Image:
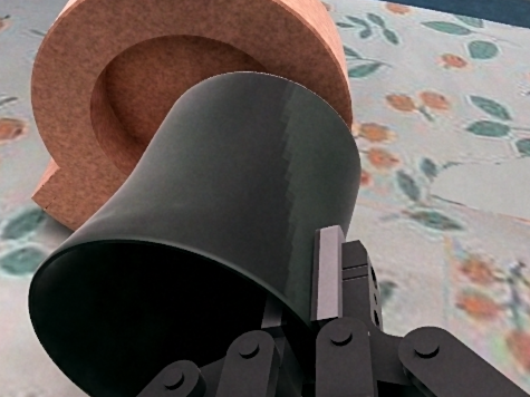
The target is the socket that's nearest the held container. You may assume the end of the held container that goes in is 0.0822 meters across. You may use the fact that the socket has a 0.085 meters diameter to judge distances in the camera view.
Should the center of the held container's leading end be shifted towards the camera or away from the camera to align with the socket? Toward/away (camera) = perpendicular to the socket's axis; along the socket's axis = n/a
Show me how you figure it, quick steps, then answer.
Leading end at (259, 160), socket at (191, 126)
Gap along the axis ≈ 13.9 mm
Pushed straight in, it lands at (261, 140)
Its miss has a component of 3.3 px away from the camera
Scale that way ≈ 1.89 px/mm
Offset = 3.3 / 1.89 = 1.7 mm
Answer: towards

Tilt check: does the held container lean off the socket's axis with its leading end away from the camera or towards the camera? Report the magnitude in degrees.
1° away
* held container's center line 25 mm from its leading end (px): (243, 199)
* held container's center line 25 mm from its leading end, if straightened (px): (256, 203)
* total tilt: 12°
